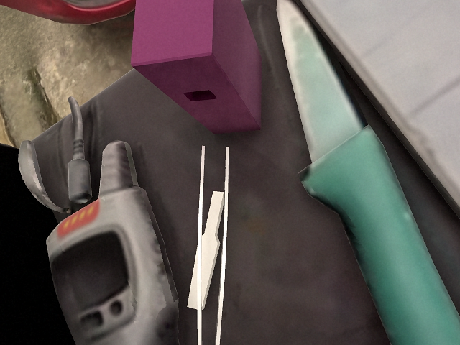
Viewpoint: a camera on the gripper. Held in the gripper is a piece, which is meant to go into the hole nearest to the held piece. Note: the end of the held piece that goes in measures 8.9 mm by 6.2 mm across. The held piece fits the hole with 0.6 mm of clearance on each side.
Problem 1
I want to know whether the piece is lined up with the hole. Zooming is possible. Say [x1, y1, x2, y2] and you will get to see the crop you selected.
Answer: [130, 30, 340, 240]
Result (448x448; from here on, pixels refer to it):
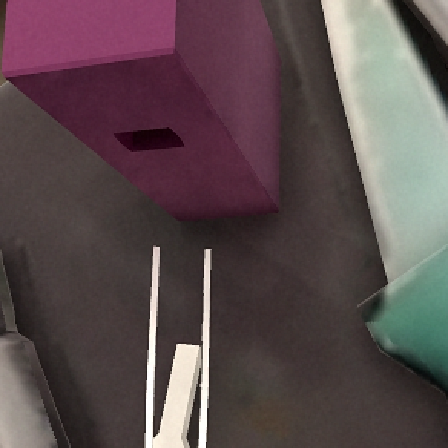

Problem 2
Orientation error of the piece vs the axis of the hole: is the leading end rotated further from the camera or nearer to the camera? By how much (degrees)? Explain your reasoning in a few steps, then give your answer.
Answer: If it were straight, the piece would be seen about 76° from end-on
It's seen about 63° from end-on
Its tail end leans 76 - 63 = 13° nearer to the camera, so its leading end points further from the camera
=> 13° further

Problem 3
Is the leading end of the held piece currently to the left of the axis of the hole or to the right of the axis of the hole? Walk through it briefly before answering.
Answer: Leading end at (182, 249), hole at (149, 140)
Gap along the axis ≈ 17.6 mm
Pushed straight in, it lands at (186, 143)
Its miss has a component of 36.3 px to the right
Scale that way ≈ 6.25 px/mm
Offset = 36.3 / 6.25 = 5.8 mm
=> Right

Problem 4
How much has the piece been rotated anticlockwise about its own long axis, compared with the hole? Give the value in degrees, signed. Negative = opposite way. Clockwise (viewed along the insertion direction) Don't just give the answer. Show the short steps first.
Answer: Across its leading end, its midline runs from (153, 248) to (210, 250)
Matched to the hole, that would run from (155, 252) to (209, 245)
So it's rolled about 20° clockwise
=> -20

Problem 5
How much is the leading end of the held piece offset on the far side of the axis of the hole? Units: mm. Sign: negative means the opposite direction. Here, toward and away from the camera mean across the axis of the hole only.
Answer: 0.2
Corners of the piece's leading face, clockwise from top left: (153, 246), (210, 248), (210, 252), (153, 250)
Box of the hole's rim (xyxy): [110, 127, 187, 152]
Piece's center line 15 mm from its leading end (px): (179, 339)
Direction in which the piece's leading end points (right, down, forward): [0.01, -0.92, 0.38]
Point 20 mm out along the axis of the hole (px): (144, 262)
